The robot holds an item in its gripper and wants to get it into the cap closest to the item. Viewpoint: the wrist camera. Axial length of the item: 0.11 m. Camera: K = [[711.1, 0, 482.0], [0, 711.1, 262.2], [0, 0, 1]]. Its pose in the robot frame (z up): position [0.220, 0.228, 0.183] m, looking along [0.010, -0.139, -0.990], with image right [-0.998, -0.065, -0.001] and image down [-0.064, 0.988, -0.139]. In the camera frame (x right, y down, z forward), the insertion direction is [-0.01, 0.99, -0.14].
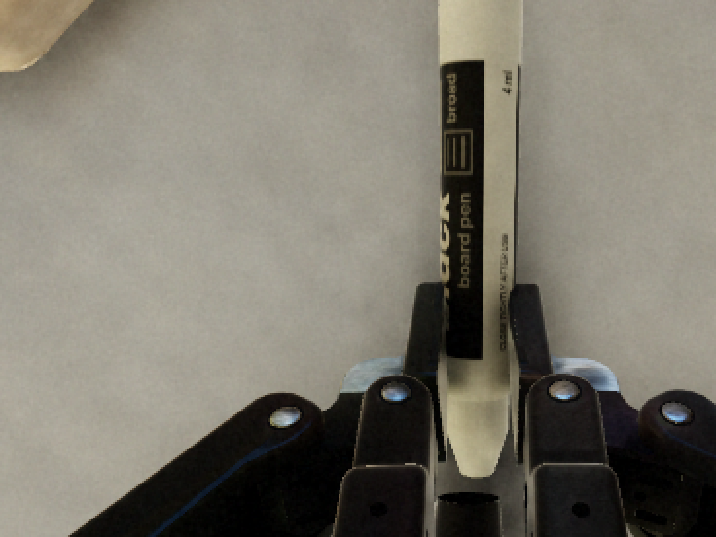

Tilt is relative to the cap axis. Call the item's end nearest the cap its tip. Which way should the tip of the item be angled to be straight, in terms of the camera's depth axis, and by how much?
Toward the camera, 14°
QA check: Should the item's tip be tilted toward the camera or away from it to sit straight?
The tip should be tilted 14° toward the camera.
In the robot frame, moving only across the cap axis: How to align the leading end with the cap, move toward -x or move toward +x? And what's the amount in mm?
+x, 1.9 mm
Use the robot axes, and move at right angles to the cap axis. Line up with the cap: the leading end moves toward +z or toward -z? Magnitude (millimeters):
Unclear from this view: probably between 10.0 mm -z and 1.0 mm +z. I'd look again from closer, or from another side.
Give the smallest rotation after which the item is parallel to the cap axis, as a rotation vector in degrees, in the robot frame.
[14, 1, 0]
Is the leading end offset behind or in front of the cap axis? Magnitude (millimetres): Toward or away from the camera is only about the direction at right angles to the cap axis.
Can't tell exactly from this view: probably between 4.0 mm in front and 7.0 mm behind. A closer look or another angle would help.
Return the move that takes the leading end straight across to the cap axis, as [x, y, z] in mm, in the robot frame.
[1.9, 0.1, -1.6]
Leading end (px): (476, 470)
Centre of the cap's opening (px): (468, 499)
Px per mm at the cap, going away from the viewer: 0.8
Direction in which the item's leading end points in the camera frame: [-0.01, 0.99, 0.10]
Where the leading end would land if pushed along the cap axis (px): (476, 500)
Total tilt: 14 degrees
